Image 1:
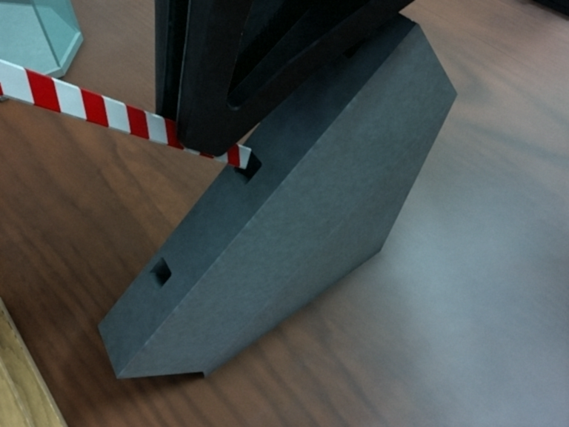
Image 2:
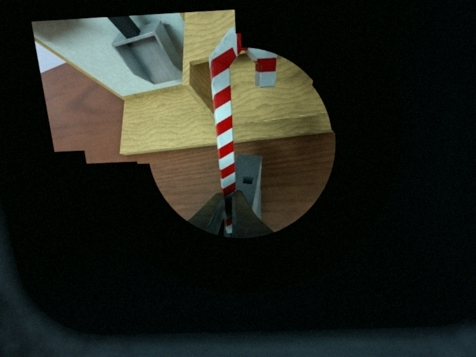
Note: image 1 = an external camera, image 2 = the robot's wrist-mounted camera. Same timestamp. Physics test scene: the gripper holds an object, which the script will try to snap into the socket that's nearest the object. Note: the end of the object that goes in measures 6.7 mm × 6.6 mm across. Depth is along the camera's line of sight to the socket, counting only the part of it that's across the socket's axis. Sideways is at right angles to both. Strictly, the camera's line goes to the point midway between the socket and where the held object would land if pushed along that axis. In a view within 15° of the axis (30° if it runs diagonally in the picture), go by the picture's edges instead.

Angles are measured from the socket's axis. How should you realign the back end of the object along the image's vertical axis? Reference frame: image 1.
Tilt it up

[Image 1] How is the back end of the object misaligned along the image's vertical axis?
Tilted down

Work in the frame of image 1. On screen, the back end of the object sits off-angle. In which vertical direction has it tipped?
Down

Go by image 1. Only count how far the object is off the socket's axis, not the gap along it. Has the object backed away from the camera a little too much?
No

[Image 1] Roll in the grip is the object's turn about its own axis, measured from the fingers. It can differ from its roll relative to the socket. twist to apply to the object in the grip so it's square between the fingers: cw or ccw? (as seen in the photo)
cw

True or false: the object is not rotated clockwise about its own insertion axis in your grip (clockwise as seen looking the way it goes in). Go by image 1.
True

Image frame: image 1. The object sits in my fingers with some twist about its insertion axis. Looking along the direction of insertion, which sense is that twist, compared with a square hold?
Counterclockwise

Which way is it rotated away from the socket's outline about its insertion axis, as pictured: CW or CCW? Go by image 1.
CCW

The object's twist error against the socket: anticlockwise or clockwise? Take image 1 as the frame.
The twist error is anticlockwise.

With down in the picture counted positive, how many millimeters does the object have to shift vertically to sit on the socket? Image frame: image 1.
2.1 mm

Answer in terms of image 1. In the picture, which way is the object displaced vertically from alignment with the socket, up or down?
Up
